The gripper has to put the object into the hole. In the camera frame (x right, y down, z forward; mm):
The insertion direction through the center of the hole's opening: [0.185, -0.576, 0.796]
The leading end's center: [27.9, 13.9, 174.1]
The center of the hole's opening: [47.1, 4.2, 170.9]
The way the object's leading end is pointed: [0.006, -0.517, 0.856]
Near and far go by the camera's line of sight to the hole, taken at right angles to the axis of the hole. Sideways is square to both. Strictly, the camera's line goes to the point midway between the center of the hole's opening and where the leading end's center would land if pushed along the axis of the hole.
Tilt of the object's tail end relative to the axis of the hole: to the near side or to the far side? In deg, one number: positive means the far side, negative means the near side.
-4
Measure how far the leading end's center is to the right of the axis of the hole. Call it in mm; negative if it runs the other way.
-19.2
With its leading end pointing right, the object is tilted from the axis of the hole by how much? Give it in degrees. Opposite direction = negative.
-11
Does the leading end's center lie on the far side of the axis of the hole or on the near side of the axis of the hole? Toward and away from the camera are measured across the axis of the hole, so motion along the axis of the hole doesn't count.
Far side
